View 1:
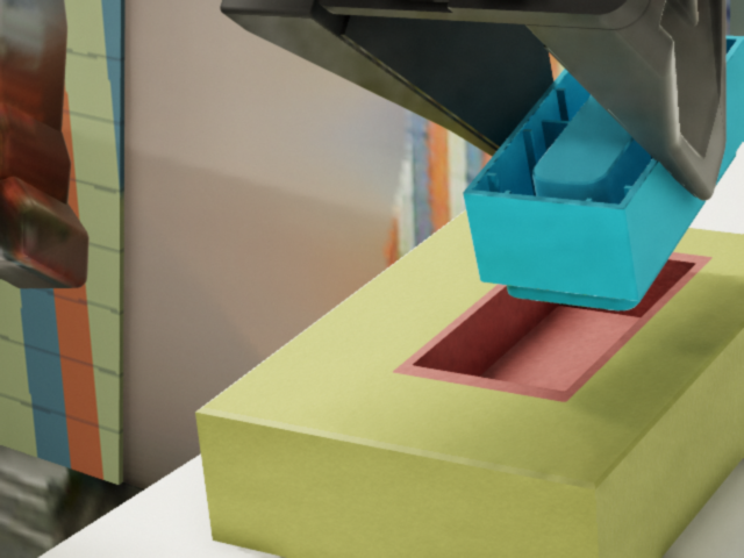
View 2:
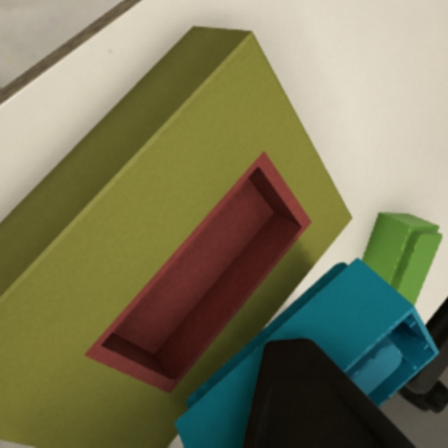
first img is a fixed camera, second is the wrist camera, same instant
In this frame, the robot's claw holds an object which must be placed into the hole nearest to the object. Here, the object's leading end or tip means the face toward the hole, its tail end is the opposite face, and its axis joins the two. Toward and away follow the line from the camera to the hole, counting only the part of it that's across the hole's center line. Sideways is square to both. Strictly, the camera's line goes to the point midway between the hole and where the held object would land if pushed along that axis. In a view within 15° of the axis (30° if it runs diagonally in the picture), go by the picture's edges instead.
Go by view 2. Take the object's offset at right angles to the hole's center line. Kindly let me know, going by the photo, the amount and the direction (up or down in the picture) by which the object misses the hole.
Down, 2.2 mm
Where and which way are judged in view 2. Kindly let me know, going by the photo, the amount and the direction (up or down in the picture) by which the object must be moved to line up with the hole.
Up, 2.2 mm
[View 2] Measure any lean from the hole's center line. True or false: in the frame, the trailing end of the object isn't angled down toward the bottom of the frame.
False
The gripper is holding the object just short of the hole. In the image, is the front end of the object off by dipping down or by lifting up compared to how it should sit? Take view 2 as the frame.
up
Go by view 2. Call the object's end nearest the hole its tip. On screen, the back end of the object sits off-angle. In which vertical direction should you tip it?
Up
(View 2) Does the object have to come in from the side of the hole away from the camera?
Yes
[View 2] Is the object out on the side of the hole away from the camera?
Yes
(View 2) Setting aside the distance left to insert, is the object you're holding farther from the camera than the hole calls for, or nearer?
Farther
